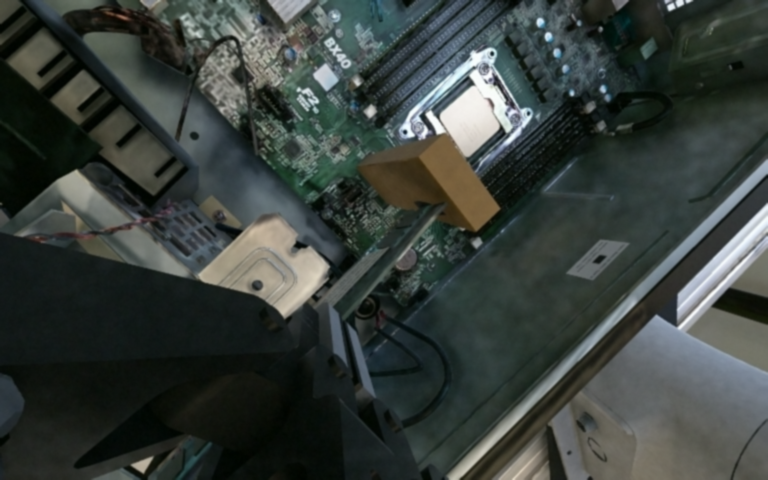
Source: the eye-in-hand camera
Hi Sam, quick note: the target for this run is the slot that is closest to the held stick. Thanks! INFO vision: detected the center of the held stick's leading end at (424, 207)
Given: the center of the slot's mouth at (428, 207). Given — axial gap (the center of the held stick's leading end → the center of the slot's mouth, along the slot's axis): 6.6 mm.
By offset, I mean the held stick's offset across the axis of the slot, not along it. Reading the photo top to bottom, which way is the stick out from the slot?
Toward the top
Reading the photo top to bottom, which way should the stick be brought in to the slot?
Toward the bottom
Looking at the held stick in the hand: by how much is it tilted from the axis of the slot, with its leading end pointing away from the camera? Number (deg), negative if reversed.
+20
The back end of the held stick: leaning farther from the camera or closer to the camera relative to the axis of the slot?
closer
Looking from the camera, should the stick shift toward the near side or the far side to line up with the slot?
Far side
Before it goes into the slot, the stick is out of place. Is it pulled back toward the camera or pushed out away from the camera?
Pulled back
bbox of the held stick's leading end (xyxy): [404, 201, 448, 213]
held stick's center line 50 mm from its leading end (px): (345, 292)
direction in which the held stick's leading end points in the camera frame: [0.63, -0.67, 0.39]
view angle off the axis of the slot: 78°
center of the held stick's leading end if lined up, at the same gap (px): (418, 216)
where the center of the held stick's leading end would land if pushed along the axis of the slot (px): (435, 197)
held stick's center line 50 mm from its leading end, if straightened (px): (338, 287)
